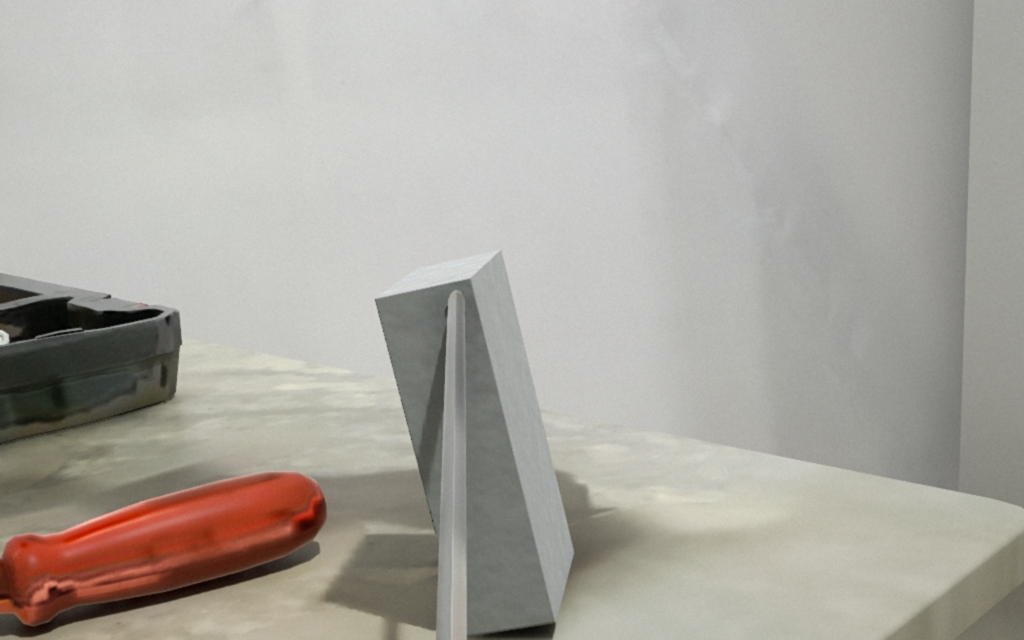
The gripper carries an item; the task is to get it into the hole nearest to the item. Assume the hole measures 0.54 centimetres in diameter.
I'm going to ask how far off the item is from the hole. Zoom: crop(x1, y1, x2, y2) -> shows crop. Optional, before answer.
crop(390, 250, 490, 350)
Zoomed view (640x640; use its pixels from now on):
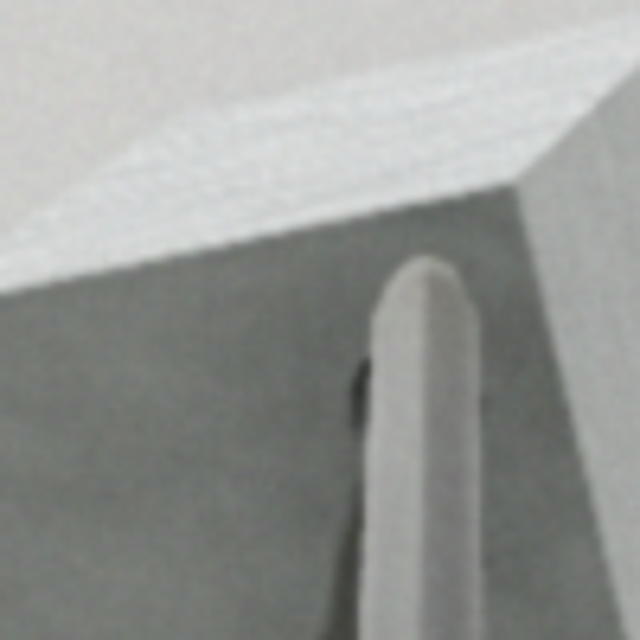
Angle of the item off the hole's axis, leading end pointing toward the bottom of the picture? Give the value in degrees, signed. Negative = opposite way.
-7.9
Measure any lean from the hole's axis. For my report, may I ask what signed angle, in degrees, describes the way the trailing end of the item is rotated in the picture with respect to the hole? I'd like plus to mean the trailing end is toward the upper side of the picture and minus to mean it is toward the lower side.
-7.9°
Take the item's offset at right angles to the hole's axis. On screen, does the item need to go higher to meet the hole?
No
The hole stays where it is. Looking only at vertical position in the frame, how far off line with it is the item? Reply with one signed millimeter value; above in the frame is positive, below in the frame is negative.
+5.3 mm
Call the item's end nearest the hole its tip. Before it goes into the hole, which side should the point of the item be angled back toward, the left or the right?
It should be angled back toward the right.
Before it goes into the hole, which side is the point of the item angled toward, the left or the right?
It's angled toward the left.
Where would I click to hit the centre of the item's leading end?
(426, 273)
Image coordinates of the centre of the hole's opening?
(416, 408)
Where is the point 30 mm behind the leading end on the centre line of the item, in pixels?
(421, 544)
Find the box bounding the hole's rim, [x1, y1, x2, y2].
[348, 338, 484, 477]
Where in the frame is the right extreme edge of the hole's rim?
(486, 410)
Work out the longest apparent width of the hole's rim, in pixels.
141 px
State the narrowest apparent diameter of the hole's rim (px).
133 px
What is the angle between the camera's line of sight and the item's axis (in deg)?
18.3°
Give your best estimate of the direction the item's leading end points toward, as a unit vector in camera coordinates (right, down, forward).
[-0.04, -0.33, 0.94]
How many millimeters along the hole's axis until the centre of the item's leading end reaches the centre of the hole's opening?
0.3 mm
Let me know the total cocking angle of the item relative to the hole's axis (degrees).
13.2°
